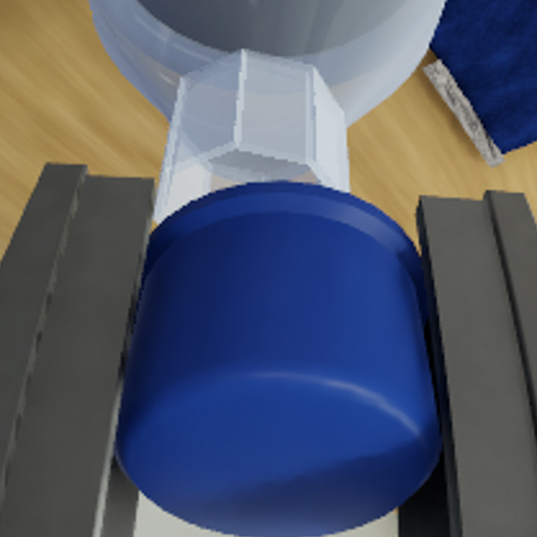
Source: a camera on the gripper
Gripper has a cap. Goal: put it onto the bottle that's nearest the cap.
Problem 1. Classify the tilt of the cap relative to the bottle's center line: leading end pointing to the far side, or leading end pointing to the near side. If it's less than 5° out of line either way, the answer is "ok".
far side
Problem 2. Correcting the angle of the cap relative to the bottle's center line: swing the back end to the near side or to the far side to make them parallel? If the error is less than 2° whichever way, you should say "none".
far side
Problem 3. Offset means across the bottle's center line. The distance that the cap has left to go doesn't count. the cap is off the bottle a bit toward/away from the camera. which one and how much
toward, 7 mm
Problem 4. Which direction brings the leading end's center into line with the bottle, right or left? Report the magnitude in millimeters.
4 mm left
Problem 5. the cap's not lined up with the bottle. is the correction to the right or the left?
to the left
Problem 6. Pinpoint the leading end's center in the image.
[279, 302]
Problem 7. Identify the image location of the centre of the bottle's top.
[249, 213]
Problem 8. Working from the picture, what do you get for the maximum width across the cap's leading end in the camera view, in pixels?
295
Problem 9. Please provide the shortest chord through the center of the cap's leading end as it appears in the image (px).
210
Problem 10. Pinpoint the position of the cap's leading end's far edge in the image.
[272, 392]
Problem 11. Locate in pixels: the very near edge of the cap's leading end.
[288, 180]
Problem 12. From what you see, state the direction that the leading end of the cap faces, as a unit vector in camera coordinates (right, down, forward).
[0.04, -0.65, 0.76]
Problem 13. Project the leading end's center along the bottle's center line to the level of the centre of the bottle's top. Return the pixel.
[282, 180]
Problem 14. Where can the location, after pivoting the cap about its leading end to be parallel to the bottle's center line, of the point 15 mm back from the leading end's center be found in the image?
[275, 425]
